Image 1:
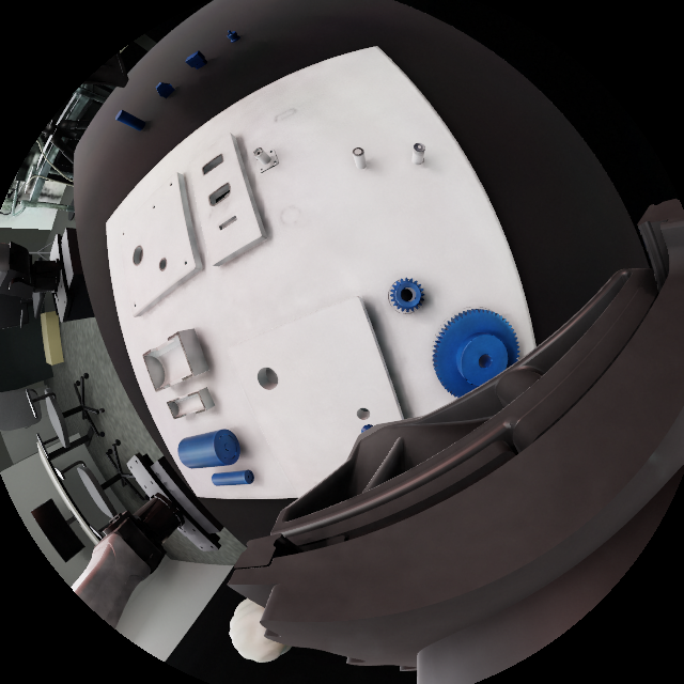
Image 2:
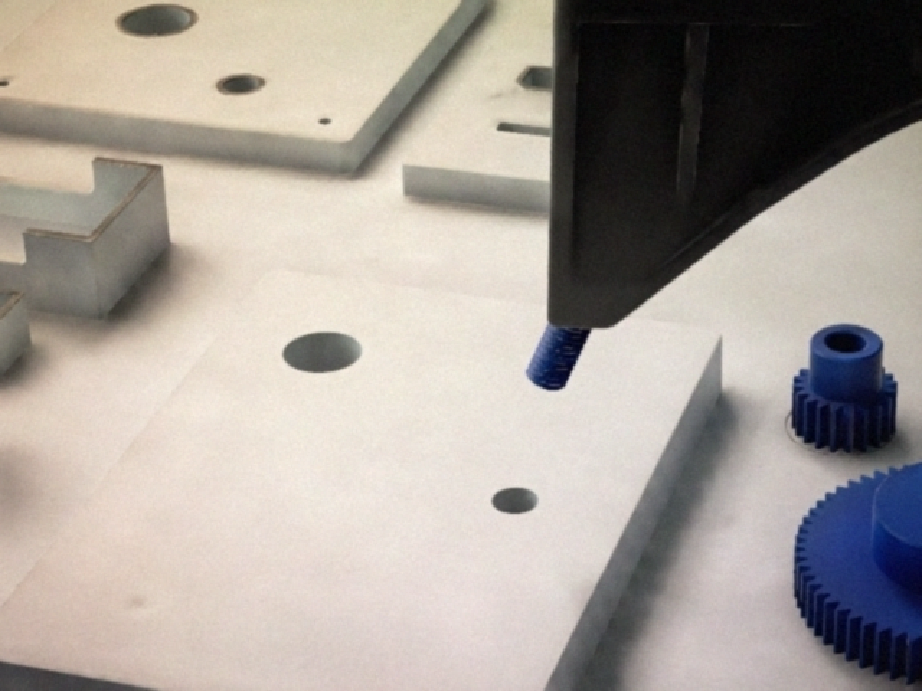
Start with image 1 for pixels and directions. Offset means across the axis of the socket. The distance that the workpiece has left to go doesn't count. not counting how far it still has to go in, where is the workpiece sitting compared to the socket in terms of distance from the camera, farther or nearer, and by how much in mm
nearer, 4.5 mm
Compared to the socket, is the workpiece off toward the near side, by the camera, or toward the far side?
Toward the near side, 4.5 mm.
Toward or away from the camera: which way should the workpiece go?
Away from the camera
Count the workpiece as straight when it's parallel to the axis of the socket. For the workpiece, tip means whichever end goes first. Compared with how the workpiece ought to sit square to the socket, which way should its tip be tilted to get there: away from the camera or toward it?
Toward it
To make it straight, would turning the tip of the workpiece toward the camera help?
Yes
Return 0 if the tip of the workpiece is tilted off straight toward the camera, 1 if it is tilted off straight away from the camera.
1
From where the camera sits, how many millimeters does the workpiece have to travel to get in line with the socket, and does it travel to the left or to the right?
4.9 mm, to the left
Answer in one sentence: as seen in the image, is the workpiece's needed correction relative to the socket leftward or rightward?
Its needed correction is leftward.
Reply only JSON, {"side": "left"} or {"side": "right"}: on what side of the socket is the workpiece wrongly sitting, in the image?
{"side": "right"}
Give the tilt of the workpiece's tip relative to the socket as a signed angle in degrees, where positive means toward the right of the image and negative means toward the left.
-17°
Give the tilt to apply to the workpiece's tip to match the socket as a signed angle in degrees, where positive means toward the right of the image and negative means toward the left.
+17°
